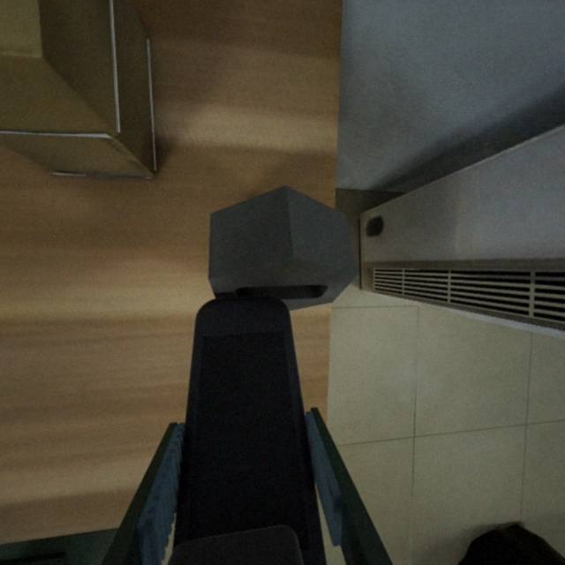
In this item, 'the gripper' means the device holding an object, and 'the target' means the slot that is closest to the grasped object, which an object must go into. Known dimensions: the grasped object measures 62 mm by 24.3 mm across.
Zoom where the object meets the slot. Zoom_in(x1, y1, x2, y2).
zoom_in(40, 210, 370, 540)
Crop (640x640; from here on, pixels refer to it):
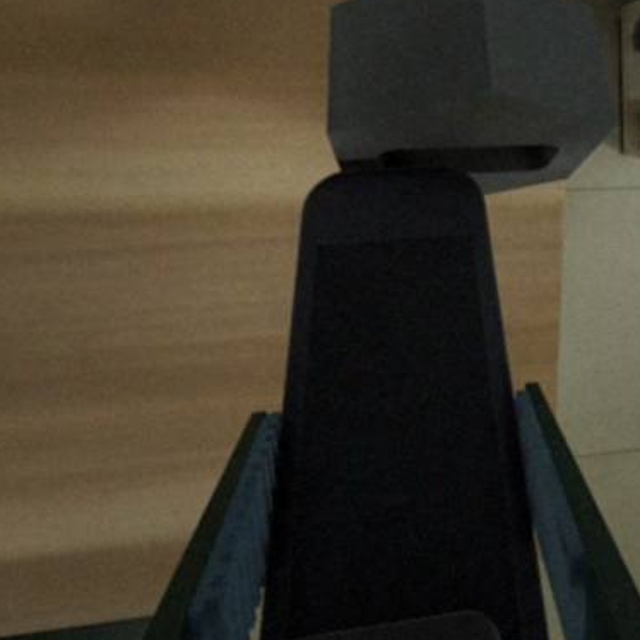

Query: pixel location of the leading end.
(395, 178)

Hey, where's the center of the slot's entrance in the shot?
(468, 161)

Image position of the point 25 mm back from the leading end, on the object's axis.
(397, 241)

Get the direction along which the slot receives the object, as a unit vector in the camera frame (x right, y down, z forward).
[-0.08, -0.92, 0.38]

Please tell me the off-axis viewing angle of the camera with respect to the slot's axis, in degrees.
70

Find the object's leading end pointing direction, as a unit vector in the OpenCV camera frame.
[-0.11, -0.81, 0.58]

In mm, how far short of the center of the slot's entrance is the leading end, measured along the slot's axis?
5.3 mm

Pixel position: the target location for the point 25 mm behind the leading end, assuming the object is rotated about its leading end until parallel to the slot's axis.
(397, 247)

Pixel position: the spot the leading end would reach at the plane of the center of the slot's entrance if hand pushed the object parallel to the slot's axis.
(395, 165)

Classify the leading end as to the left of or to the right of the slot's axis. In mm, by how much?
27.5 mm left

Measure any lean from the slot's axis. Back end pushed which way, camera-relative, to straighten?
Away from the camera.

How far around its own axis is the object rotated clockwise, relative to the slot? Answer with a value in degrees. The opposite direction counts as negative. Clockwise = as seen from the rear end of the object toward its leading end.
-1

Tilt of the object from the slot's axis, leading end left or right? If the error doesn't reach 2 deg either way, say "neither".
neither

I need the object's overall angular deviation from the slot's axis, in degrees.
13
